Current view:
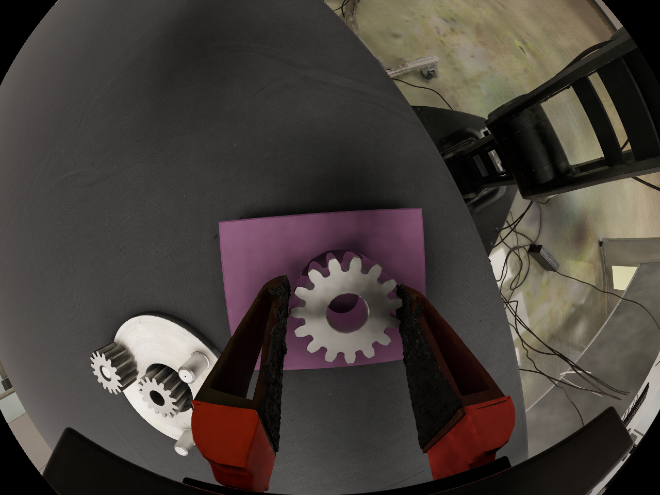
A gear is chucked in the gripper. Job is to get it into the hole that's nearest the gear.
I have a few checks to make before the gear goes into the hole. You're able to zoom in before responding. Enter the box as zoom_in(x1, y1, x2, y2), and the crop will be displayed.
zoom_in(270, 190, 430, 350)
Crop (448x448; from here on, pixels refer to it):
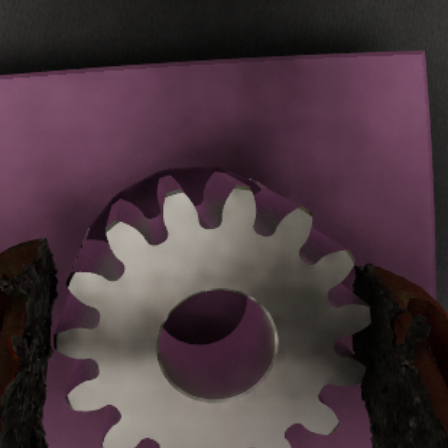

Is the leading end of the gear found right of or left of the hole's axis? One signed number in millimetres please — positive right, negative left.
-0.7

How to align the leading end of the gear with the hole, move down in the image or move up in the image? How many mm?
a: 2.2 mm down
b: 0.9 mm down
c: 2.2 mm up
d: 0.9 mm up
a

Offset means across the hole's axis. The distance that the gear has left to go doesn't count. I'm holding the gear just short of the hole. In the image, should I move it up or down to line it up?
down

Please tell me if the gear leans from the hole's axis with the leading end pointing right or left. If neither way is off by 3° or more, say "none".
none

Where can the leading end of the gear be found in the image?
(200, 300)

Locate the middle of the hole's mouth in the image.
(196, 288)

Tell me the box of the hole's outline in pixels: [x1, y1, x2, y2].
[73, 167, 314, 401]

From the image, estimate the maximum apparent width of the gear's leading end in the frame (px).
255 px

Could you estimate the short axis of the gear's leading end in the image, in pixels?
243 px

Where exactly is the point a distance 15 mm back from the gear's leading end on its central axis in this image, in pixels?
(209, 325)

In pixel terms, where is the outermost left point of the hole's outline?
(73, 288)

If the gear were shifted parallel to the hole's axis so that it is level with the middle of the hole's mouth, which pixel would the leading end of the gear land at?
(192, 276)

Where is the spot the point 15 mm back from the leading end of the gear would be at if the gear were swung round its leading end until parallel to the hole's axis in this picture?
(208, 323)

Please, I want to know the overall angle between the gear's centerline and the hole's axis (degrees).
1°
